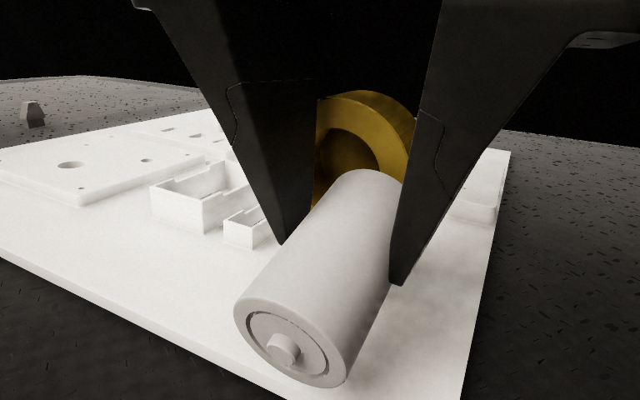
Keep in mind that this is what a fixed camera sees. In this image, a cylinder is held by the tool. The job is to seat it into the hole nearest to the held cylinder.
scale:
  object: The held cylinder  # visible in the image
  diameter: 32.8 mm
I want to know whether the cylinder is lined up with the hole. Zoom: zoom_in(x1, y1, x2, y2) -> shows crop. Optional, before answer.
zoom_in(180, 40, 530, 390)
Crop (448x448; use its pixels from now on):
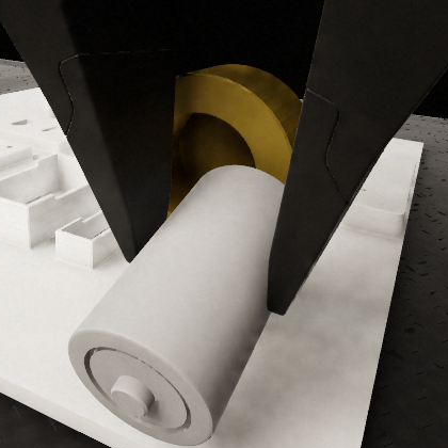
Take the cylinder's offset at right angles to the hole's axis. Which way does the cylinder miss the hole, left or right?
right
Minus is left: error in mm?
17 mm
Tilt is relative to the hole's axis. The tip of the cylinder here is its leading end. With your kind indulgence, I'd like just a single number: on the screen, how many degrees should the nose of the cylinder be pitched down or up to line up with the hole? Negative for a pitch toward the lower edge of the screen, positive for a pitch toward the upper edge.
-16.0°
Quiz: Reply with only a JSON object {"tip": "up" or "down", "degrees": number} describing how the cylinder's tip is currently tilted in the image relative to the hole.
{"tip": "up", "degrees": 16.0}
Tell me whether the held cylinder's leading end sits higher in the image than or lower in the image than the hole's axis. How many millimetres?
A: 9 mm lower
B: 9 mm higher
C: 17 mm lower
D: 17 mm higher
A
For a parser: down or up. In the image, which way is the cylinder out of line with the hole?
down
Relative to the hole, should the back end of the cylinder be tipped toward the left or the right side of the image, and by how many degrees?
Toward the right side, 2.3 degrees
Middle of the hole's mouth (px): (199, 172)
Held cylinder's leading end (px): (248, 215)
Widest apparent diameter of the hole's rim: 119 px
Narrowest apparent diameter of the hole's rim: 104 px
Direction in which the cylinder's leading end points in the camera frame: [0.47, -0.56, 0.68]
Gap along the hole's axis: 4 mm
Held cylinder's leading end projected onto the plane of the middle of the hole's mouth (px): (253, 210)
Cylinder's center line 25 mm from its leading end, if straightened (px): (212, 253)
